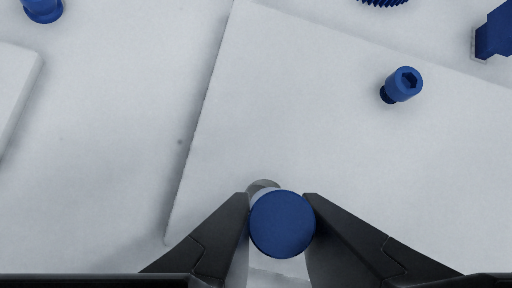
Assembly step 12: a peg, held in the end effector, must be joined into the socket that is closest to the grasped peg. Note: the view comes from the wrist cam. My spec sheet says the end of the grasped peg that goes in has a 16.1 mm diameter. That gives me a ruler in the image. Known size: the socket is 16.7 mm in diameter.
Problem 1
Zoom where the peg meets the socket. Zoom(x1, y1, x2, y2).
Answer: zoom(210, 110, 370, 270)
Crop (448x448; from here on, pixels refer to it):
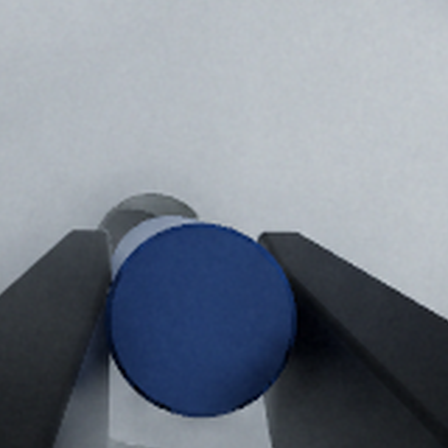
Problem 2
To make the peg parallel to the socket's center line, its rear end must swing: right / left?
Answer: right
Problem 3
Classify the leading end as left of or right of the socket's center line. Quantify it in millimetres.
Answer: right, 1.2 mm
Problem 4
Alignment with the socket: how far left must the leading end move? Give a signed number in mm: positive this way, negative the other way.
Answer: +1.2
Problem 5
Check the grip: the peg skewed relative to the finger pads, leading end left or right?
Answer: right
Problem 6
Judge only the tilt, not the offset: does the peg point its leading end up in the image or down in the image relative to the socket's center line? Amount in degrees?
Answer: up, 9 degrees
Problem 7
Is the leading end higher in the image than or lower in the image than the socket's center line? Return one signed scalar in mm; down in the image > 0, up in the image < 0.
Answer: +3.2
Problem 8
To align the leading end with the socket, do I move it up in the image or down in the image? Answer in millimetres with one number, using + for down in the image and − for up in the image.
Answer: -3.2
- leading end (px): (170, 278)
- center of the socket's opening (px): (153, 256)
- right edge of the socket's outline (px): (215, 257)
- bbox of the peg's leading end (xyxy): [108, 215, 232, 341]
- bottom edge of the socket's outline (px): (154, 321)
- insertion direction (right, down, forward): [-0.21, 0.25, 0.95]
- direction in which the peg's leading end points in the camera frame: [-0.01, 0.10, 0.99]
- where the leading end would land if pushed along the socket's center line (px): (162, 280)
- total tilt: 14 degrees
